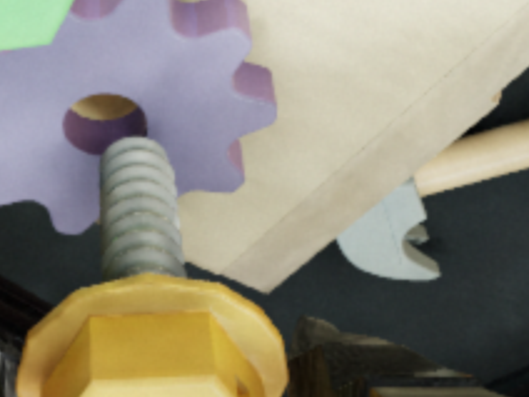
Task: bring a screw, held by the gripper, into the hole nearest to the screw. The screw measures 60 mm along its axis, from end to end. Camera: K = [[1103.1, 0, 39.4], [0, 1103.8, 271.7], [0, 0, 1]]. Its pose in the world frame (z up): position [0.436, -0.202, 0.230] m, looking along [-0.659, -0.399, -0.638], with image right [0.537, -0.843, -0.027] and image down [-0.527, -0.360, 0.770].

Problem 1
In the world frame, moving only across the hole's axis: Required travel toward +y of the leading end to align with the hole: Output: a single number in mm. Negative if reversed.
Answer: 5.7
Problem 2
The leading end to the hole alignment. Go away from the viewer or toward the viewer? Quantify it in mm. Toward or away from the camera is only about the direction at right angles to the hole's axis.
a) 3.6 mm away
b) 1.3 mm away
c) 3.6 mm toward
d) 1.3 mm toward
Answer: c
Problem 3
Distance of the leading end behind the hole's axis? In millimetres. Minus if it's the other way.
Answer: 3.6
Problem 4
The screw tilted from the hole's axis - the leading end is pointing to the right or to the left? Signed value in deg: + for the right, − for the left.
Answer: -1
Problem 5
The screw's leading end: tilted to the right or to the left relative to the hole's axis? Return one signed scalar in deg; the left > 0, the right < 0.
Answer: 1
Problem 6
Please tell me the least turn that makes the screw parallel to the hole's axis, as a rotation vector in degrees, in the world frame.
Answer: [6, -9, 0]
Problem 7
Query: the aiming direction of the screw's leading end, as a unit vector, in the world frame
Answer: [-0.16, -0.10, -0.98]
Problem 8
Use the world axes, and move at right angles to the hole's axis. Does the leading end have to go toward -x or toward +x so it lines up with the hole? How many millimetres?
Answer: 0.2 mm +x
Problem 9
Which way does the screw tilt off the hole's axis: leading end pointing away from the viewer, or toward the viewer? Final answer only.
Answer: away
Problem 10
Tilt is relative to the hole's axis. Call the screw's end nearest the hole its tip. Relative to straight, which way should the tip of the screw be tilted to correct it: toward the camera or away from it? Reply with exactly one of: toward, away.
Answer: toward
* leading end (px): x=133, y=163
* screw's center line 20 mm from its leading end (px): x=138, y=241
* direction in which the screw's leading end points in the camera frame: [0.03, -0.64, 0.77]
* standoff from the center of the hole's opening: 4.9 mm
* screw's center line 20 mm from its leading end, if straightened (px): x=137, y=259
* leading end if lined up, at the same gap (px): x=104, y=147
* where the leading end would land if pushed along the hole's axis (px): x=132, y=141
